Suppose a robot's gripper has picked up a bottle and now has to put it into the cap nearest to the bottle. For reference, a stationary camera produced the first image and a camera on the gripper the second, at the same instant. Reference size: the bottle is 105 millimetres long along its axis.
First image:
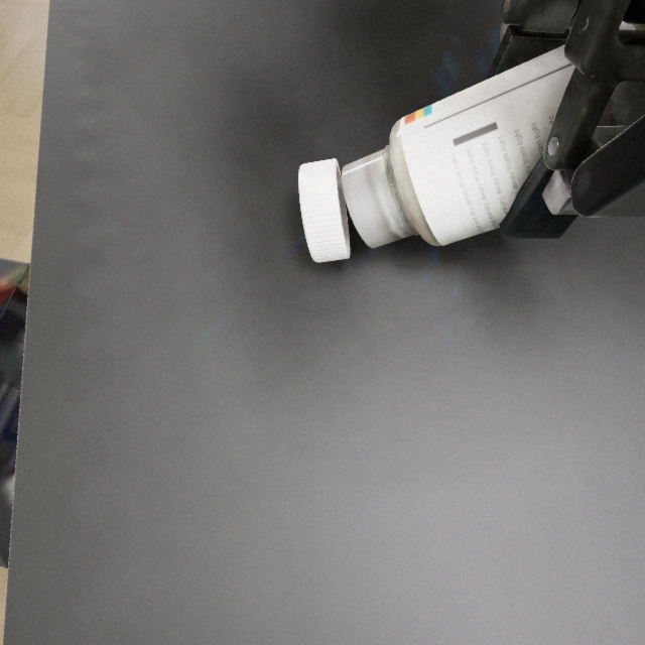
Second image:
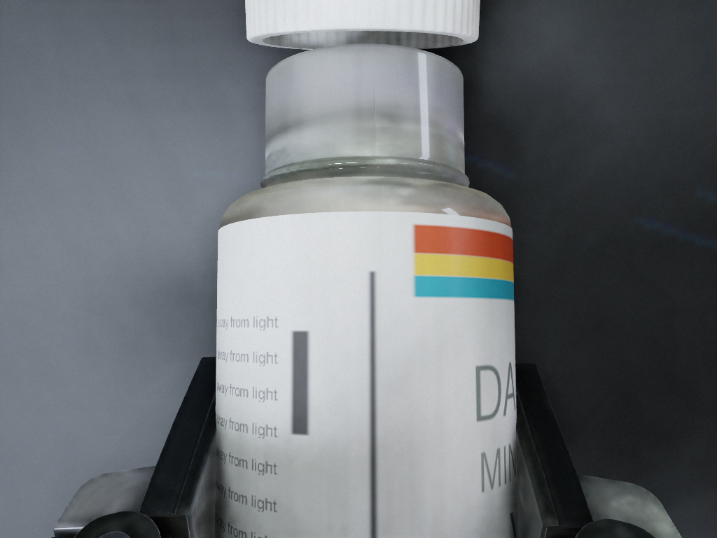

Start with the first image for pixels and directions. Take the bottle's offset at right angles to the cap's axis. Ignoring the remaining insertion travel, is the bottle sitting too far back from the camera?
Yes.
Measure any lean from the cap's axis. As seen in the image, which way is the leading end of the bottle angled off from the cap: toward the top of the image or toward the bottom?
bottom
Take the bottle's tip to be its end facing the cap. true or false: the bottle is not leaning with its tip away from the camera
false
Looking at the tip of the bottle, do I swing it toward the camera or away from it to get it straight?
Toward
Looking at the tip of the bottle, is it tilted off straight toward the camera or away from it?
Away
